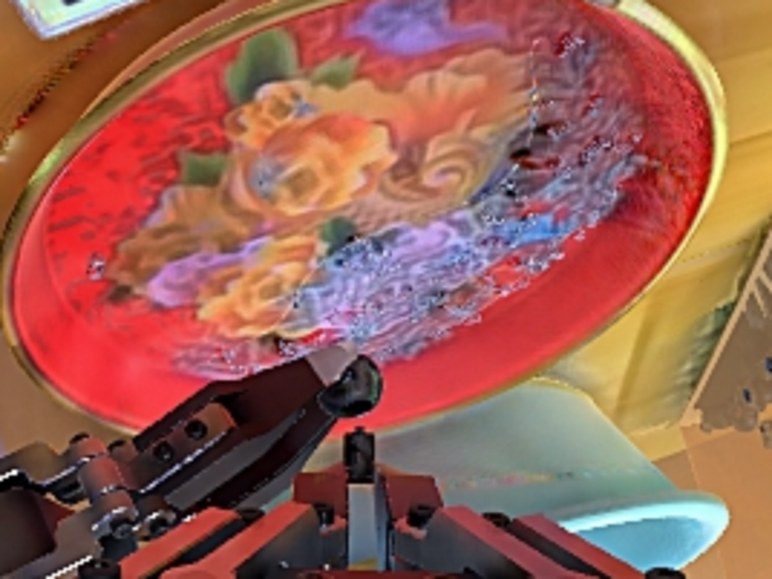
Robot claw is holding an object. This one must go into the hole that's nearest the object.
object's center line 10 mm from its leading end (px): [359, 464]
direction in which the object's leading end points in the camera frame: [0.04, -0.95, 0.31]
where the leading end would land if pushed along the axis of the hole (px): [355, 412]
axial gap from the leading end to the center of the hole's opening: 4 mm
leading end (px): [359, 426]
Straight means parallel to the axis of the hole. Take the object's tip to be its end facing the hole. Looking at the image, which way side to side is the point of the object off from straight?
Right
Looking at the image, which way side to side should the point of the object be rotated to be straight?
Left
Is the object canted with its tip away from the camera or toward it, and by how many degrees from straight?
Tip toward the camera, 14.3°
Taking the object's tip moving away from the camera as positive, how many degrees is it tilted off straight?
-14.3°
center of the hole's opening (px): [355, 408]
